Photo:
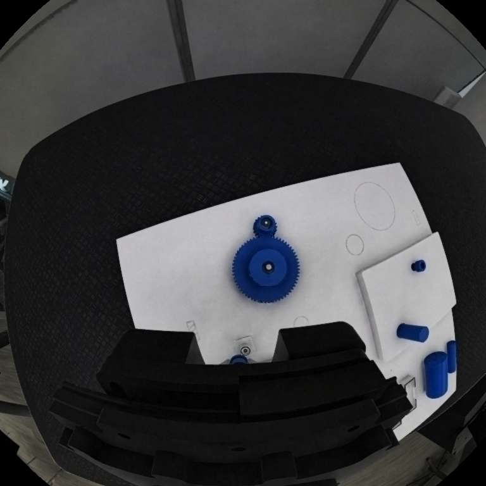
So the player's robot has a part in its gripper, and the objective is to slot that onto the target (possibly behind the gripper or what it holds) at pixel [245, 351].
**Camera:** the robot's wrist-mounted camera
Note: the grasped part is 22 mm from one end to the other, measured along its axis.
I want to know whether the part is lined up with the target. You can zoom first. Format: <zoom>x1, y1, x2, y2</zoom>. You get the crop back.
<zoom>180, 300, 280, 400</zoom>
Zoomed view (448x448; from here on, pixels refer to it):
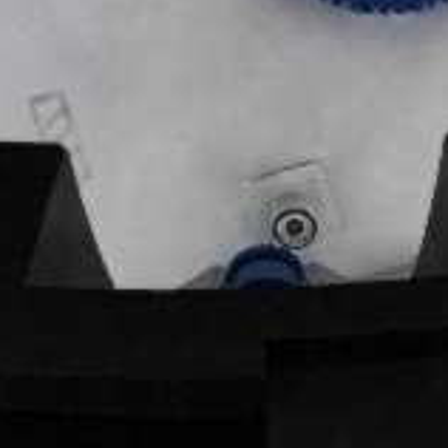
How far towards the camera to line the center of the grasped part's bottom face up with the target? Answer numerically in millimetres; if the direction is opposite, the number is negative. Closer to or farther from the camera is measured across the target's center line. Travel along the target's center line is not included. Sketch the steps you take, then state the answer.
Leading end at (265, 280), target at (294, 229)
Gap along the axis ≈ 18.6 mm
Pushed straight on, it lands at (265, 250)
Its miss has a component of 18.6 px away from the camera
Scale that way ≈ 4.79 px/mm
Offset = 18.6 / 4.79 = 3.9 mm
Answer: 3.9
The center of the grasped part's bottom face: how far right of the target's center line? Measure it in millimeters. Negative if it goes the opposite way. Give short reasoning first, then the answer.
Leading end at (265, 280), target at (294, 229)
Gap along the axis ≈ 18.6 mm
Pushed straight on, it lands at (265, 250)
Its miss has a component of 30.6 px left
Scale that way ≈ 5.23 px/mm
Offset = 30.6 / 5.23 = 5.9 mm
Answer: -5.9
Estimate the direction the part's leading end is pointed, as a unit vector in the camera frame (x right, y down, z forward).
[-0.04, 0.17, 0.98]
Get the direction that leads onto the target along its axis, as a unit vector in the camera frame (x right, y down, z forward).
[-0.02, 0.22, 0.97]
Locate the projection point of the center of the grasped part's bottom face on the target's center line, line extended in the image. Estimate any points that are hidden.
(298, 258)
